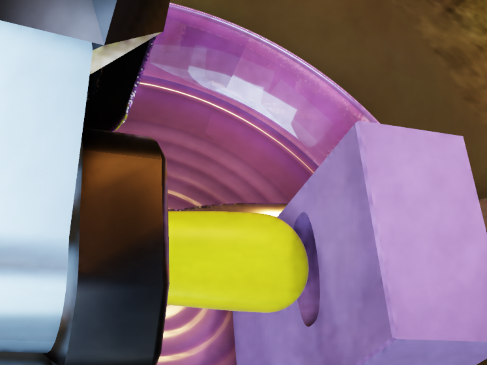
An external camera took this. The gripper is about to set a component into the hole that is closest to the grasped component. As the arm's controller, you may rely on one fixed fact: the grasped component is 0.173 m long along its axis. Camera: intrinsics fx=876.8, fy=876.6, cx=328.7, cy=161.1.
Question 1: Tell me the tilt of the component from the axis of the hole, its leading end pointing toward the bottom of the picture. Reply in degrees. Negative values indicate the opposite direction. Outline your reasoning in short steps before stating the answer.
Leading end at (307, 263)
20 mm back along its center line: (222, 259)
If it were straight, that would be at (223, 258)
The difference has a component of 1.2 px toward the bottom of the picture
At about 4.65 px/mm, that's 1.2 / 4.65 = 0.3 mm
Its tail end leans asin(0.3 / 20) = 1° that way, so its leading end points toward the top of the picture
So: -1
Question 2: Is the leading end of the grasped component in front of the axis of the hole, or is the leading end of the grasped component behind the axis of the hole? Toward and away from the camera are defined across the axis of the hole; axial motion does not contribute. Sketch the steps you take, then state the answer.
Leading end at (307, 263), hole at (305, 268)
Gap along the axis ≈ 1.4 mm
Pushed straight in, it lands at (312, 264)
Its miss has a component of 6.6 px toward the viewer
Scale that way ≈ 1.83 px/mm
Offset = 6.6 / 1.83 = 3.6 mm
So: in front
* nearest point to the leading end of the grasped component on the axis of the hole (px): (300, 267)
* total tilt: 1 degree
